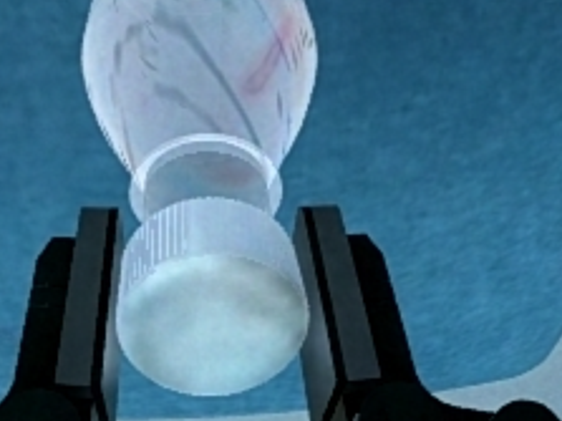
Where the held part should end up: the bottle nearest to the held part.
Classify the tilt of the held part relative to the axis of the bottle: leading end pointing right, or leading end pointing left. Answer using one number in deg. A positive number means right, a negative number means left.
-1
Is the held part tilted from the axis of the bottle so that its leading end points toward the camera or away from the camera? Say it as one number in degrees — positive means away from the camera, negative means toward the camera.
16
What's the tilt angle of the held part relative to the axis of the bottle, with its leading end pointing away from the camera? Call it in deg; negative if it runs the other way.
16
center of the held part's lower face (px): [209, 272]
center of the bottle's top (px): [205, 198]
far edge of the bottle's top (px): [208, 248]
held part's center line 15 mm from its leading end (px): [212, 322]
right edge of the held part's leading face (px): [296, 266]
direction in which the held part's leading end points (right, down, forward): [-0.01, -0.30, 0.95]
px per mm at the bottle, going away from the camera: 3.4
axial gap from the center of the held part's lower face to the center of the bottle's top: 2.0 cm
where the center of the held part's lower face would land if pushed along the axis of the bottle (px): [205, 197]
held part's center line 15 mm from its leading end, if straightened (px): [211, 338]
